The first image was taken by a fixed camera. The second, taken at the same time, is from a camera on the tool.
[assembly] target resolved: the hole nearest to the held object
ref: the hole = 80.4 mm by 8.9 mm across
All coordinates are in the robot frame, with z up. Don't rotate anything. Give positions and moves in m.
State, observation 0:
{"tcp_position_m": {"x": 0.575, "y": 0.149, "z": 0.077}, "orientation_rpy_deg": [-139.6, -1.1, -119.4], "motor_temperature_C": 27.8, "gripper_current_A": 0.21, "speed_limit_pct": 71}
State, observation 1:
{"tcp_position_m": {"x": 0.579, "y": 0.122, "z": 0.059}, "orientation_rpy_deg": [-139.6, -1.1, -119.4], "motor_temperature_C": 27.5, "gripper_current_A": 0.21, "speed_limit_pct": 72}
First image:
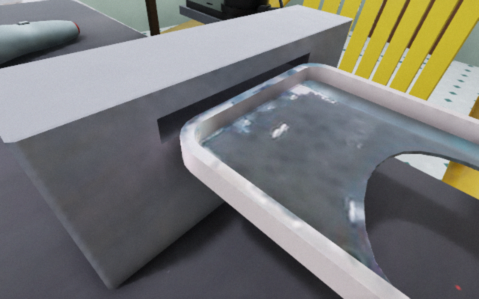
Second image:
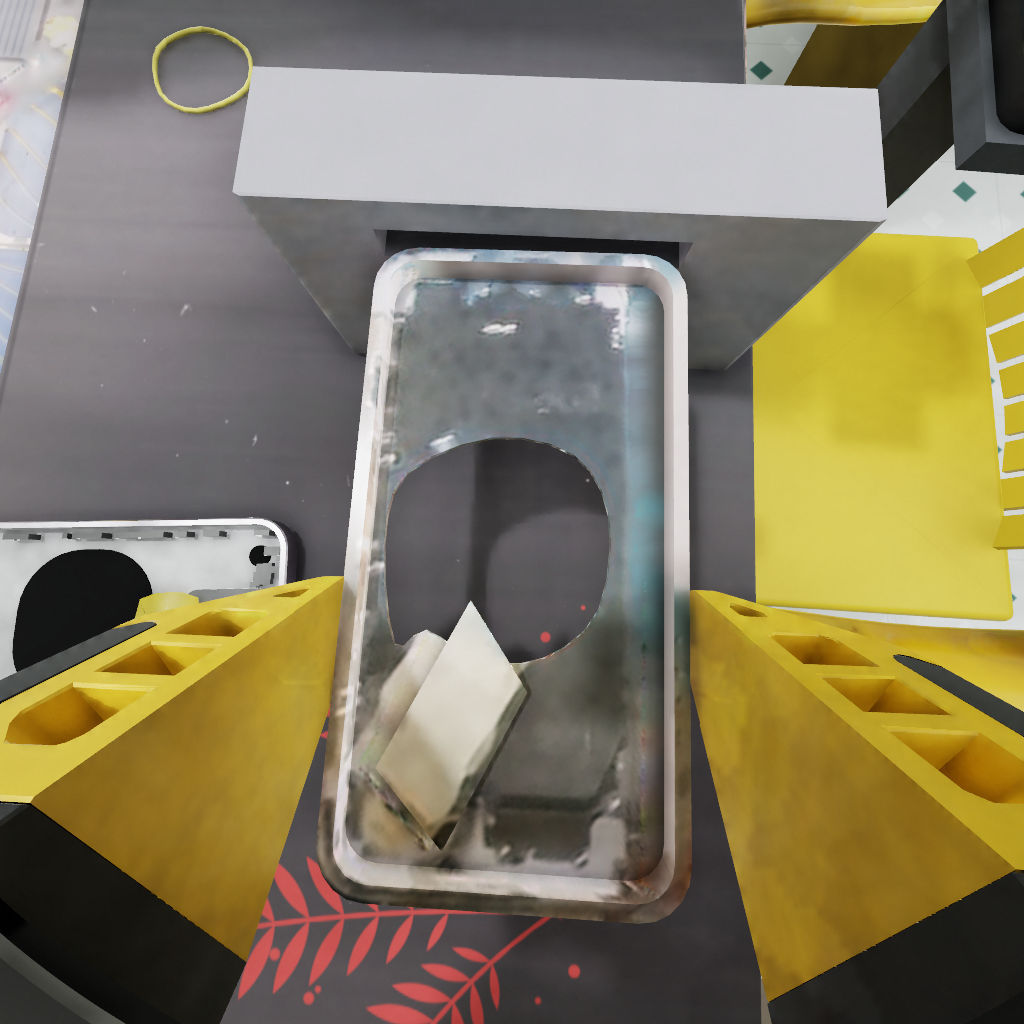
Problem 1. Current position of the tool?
{"x": 0.579, "y": 0.122, "z": 0.059}
